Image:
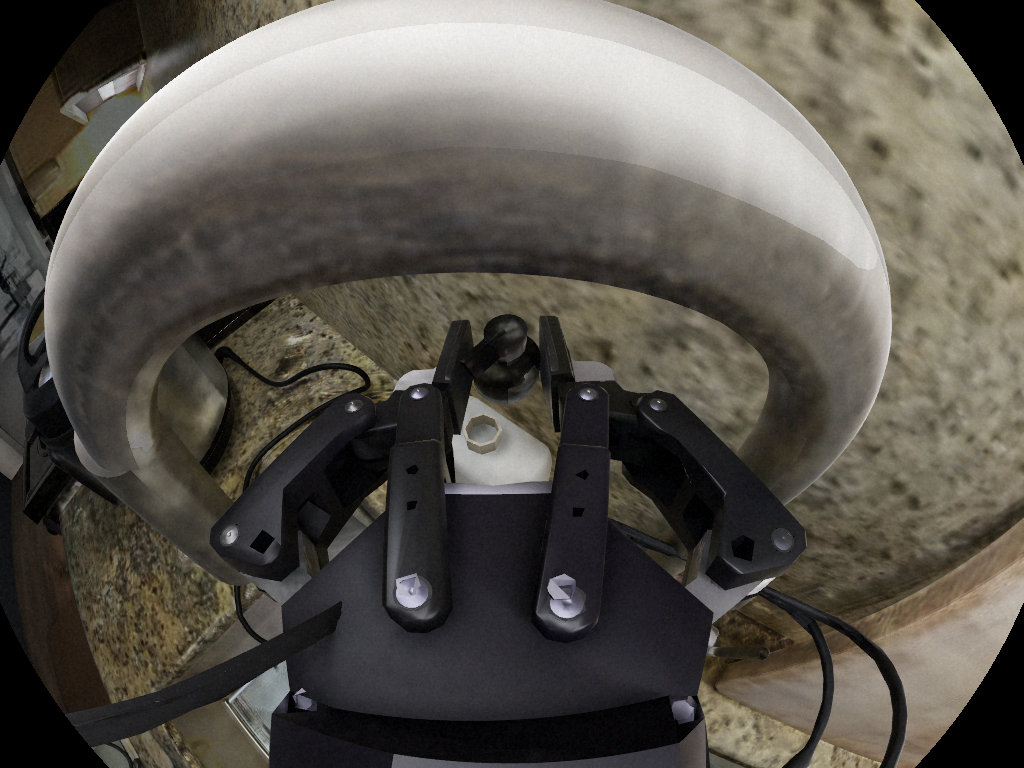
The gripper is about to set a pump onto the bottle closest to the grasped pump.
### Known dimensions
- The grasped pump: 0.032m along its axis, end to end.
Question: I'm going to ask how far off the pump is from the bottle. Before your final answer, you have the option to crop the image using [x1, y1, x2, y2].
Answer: [390, 200, 680, 490]
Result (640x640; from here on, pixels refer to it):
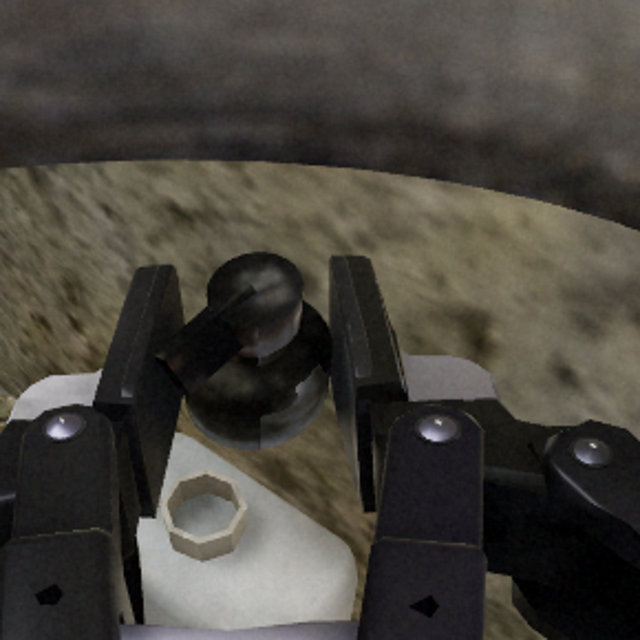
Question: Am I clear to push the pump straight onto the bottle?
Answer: Not yet. Tilt the pump's back end 10.2 degrees away from the camera, pivoting on its leading end. Move the pump 13 mm left and 8 mm away from the camera. Then push it straight on.
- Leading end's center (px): (256, 388)
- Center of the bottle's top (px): (202, 505)
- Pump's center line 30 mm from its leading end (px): (254, 288)
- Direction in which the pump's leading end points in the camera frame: [0.00, 0.46, 0.89]
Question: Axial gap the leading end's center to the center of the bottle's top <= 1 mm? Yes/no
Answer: No
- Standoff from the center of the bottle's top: 50 mm
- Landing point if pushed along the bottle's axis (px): (261, 528)
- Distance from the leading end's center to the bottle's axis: 15 mm
